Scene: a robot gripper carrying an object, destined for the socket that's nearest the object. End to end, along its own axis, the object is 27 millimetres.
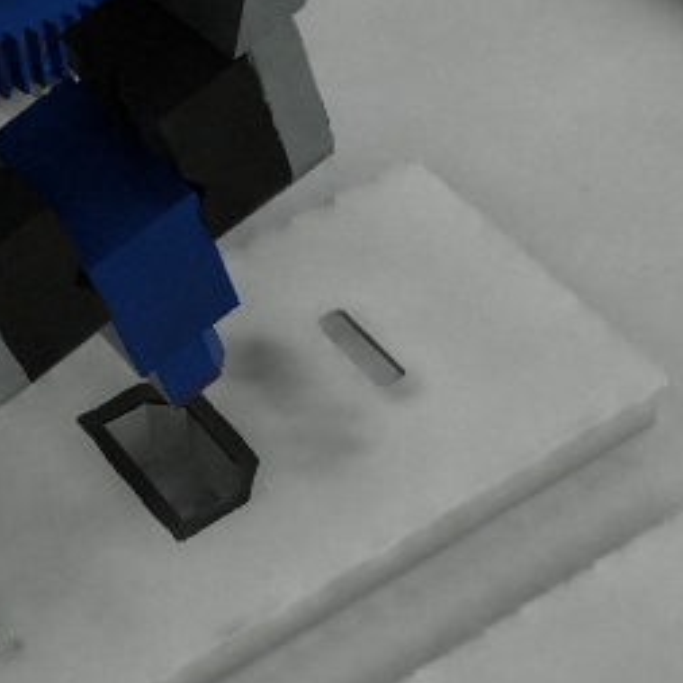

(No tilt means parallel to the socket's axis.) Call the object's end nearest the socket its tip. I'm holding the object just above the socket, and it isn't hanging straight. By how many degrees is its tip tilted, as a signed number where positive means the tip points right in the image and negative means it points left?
13°

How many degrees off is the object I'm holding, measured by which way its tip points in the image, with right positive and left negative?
13°

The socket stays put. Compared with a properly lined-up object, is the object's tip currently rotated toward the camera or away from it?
The tip is rotated 6° away from the camera.

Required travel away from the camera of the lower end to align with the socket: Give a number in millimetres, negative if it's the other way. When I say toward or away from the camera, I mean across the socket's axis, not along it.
3.9

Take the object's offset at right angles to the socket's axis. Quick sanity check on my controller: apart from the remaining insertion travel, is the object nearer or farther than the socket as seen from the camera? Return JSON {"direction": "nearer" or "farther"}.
{"direction": "nearer"}
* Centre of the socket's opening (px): (175, 451)
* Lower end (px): (162, 340)
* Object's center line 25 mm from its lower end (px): (84, 184)
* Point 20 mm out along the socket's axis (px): (164, 333)
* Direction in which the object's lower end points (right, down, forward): [0.29, 0.42, 0.86]
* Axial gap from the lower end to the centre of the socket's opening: 23.1 mm
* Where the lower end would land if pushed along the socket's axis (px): (175, 477)
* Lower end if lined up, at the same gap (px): (162, 313)
